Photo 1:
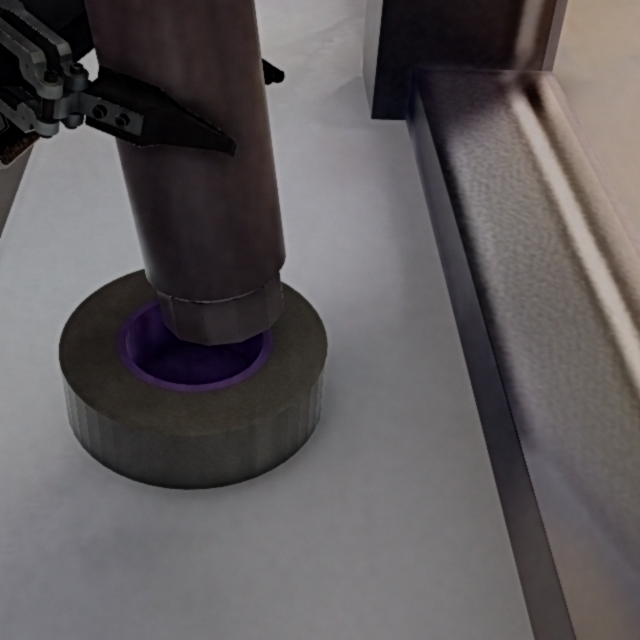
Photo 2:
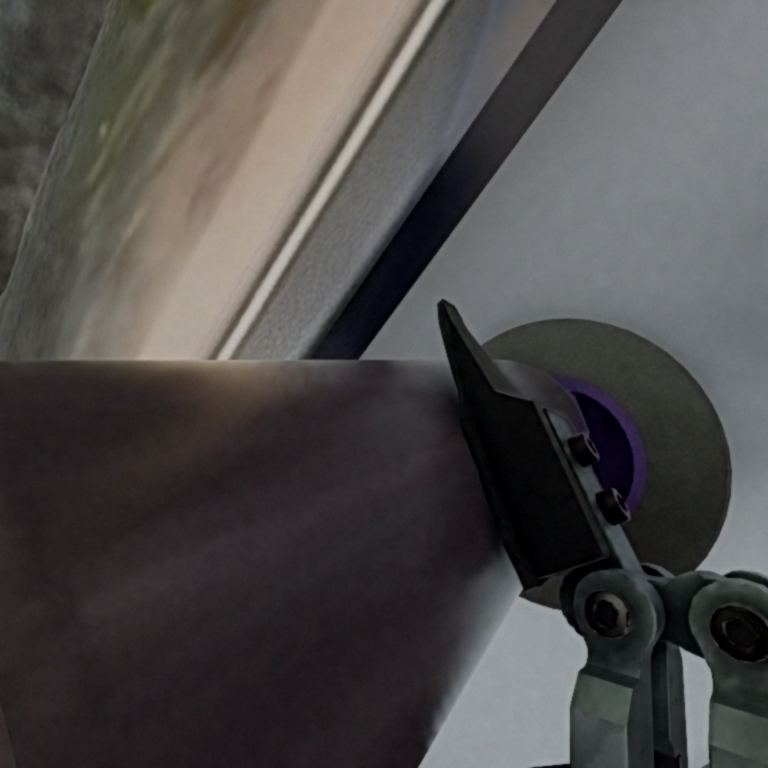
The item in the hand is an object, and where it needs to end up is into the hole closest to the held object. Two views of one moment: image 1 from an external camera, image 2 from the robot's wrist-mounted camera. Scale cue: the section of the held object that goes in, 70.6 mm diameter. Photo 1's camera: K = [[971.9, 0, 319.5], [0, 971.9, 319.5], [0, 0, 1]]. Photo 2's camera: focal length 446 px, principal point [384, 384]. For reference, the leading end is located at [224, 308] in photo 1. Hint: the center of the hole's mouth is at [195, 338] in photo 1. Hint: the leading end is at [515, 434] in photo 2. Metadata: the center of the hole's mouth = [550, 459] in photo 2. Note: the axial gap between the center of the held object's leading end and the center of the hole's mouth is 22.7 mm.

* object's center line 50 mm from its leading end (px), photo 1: [209, 225]
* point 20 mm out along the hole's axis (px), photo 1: [194, 309]
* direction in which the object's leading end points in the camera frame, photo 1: [0.08, 0.81, 0.59]
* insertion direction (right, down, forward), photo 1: [-0.06, 0.77, 0.63]
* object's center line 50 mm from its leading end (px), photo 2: [479, 453]
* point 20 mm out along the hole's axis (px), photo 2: [538, 461]
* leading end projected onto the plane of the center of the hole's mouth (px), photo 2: [530, 434]
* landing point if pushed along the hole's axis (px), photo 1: [224, 341]
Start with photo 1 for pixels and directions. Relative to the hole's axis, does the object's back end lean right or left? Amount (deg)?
left, 8°
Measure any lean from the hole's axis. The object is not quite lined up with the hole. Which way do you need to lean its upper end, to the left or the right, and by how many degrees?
To the right, 8°
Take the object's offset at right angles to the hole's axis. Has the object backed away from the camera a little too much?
No
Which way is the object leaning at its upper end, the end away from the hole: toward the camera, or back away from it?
Back away from it
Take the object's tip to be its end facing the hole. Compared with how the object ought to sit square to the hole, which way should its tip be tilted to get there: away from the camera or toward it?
Away from the camera
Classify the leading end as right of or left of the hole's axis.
right
